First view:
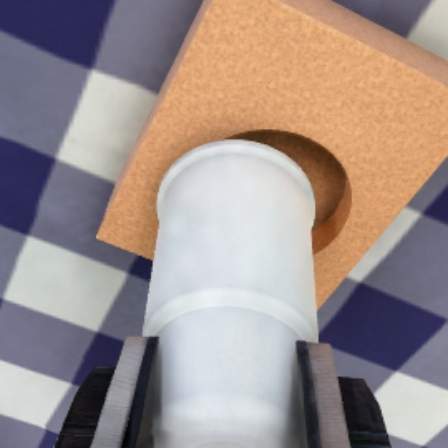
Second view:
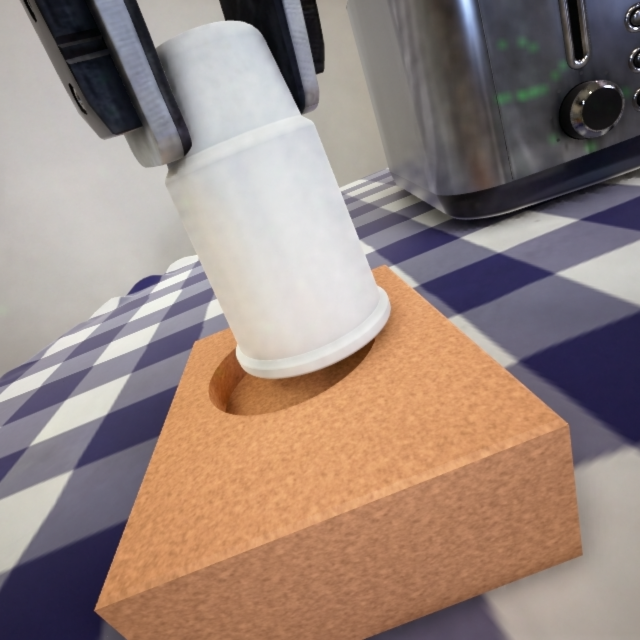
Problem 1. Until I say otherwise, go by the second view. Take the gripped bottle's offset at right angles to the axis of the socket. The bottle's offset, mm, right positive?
8.5 mm
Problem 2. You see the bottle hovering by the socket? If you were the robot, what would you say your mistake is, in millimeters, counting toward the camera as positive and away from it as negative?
-2.6 mm
